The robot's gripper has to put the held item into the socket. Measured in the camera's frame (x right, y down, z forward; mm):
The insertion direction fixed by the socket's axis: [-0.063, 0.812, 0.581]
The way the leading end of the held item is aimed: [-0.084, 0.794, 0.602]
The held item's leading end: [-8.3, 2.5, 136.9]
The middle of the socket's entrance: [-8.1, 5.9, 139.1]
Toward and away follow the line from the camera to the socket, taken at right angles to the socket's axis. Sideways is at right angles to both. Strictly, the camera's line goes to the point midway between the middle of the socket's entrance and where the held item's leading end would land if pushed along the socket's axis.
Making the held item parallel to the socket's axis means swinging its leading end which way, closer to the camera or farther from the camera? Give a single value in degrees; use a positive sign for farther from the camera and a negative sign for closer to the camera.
-2
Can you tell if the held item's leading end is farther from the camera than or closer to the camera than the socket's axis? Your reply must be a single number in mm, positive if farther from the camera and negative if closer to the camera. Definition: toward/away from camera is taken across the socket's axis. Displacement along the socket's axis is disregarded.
0
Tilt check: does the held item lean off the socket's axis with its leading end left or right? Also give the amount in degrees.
left, 1°
